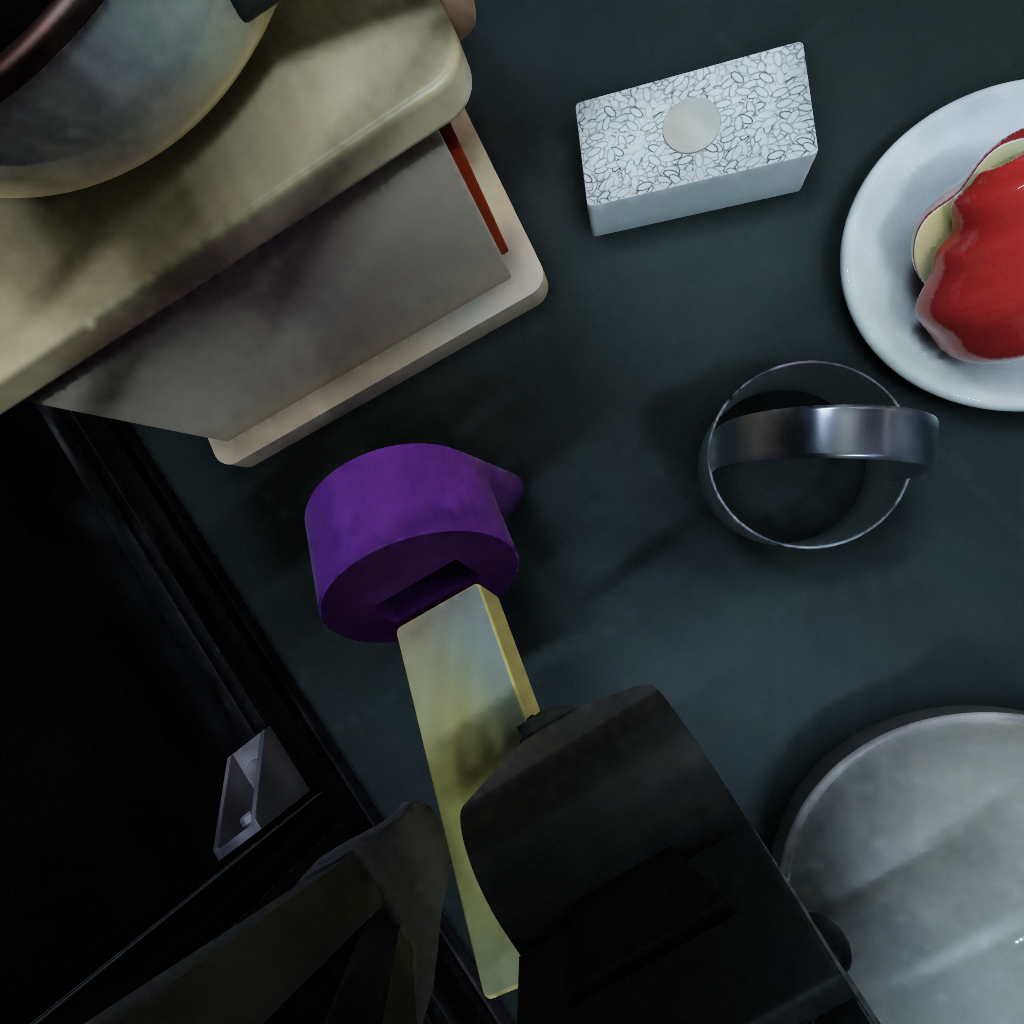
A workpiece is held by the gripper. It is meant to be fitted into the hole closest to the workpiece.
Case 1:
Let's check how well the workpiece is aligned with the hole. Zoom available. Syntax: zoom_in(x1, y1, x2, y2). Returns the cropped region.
zoom_in(240, 480, 590, 830)
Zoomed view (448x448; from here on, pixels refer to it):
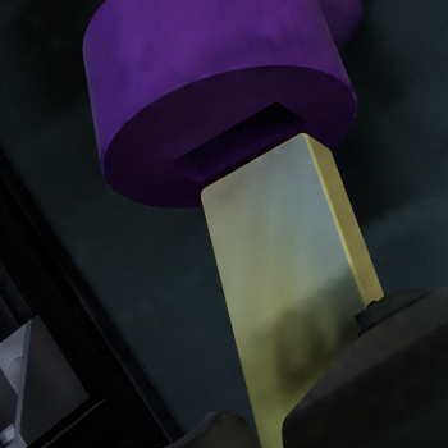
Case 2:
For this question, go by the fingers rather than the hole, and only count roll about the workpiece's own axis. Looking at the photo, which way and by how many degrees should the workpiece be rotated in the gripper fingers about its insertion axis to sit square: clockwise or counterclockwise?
clockwise, 5°
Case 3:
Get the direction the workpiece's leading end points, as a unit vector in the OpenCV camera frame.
[-0.33, -0.76, 0.56]
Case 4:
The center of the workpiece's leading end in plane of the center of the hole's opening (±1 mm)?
No
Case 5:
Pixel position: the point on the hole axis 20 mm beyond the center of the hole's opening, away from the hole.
[261, 234]
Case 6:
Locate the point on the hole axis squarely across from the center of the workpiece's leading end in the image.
[242, 166]
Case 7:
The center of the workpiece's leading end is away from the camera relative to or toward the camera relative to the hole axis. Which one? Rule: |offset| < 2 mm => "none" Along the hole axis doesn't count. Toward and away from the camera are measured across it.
Away
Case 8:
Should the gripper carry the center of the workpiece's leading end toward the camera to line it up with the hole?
Yes
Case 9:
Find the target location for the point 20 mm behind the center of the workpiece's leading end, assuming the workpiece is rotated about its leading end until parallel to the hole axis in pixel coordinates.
[292, 260]
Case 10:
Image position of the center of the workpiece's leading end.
[264, 167]
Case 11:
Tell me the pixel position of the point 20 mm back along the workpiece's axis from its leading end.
[292, 259]
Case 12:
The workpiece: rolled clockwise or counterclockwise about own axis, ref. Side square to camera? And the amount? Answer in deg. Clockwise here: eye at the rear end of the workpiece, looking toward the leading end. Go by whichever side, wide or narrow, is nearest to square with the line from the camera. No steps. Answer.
24° counterclockwise
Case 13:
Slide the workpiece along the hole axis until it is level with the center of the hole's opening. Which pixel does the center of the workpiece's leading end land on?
[258, 145]
